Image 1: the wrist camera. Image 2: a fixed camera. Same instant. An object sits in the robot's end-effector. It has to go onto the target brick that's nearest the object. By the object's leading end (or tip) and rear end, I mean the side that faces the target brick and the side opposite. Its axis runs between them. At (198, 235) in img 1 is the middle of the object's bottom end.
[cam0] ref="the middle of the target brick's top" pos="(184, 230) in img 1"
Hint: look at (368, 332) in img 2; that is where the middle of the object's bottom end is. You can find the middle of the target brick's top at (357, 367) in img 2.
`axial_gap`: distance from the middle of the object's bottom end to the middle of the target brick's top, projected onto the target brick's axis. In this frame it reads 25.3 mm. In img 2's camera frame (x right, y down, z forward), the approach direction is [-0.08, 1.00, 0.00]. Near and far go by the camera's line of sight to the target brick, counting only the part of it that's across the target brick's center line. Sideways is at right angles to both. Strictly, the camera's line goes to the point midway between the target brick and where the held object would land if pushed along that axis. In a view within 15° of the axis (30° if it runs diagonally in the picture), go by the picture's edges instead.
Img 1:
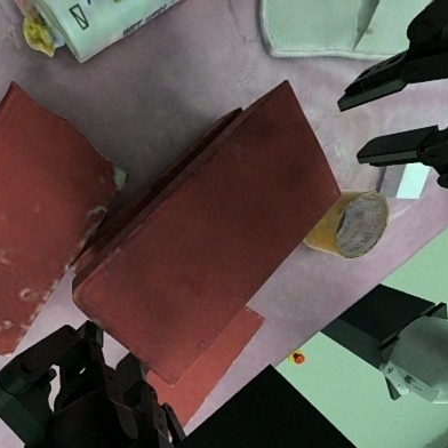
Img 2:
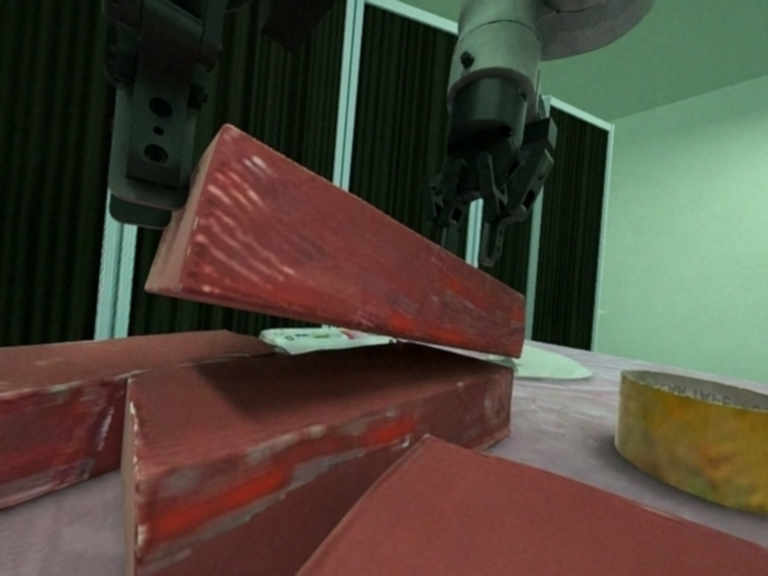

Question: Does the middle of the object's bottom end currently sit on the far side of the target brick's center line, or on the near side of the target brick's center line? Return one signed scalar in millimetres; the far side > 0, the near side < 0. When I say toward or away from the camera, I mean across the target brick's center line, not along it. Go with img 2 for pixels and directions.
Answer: -1.2
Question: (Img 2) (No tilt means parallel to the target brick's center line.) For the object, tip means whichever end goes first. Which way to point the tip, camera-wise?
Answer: Away from the camera.
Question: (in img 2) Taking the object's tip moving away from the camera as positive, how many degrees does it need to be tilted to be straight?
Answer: 10°
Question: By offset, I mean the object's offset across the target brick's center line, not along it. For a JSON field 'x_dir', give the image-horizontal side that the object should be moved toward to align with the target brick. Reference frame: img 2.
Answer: left
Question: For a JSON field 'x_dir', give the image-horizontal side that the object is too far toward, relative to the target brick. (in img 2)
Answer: right
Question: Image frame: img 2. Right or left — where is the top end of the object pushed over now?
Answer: It is pushed over to the right.
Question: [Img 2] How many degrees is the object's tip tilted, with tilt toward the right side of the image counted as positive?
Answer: -6°
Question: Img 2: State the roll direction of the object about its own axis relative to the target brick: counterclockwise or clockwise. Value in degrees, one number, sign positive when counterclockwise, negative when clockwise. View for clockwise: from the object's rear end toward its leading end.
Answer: 1
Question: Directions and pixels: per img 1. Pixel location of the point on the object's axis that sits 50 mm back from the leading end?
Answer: (228, 236)
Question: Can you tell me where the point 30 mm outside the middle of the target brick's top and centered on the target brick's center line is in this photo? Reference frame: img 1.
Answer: (195, 235)
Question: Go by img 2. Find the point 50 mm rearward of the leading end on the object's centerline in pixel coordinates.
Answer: (381, 262)
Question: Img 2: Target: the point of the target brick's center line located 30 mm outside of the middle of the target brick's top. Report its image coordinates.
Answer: (361, 324)
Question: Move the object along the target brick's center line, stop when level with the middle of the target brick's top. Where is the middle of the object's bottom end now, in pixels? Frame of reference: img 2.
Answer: (365, 368)
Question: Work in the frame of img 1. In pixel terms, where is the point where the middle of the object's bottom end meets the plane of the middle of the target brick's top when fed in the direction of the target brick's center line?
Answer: (189, 231)
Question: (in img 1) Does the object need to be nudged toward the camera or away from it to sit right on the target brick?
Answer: Toward it
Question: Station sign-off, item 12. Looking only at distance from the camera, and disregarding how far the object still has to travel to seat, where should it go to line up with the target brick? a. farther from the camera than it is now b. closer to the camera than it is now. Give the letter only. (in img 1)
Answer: b
